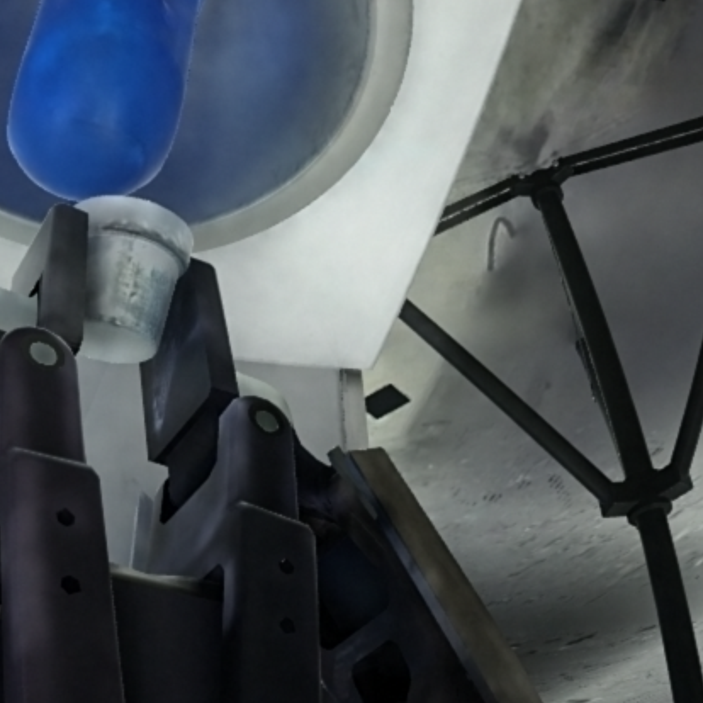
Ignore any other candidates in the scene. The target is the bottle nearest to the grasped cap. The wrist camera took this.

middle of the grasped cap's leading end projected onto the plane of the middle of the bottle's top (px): [138, 161]
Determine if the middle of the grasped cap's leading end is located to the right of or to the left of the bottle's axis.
right
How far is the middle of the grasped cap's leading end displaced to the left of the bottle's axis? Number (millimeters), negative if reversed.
-11.1
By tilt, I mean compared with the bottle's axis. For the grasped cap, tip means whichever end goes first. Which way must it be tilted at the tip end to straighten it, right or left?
left
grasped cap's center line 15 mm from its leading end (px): [115, 298]
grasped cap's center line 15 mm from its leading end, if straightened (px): [122, 287]
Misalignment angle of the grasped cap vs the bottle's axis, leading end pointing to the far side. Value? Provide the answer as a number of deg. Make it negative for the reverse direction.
-16
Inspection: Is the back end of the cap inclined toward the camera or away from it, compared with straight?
The back end is inclined 16° away from the camera.
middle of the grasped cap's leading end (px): [129, 231]
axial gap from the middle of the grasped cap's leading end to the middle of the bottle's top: 22.1 mm
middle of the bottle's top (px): [87, 154]
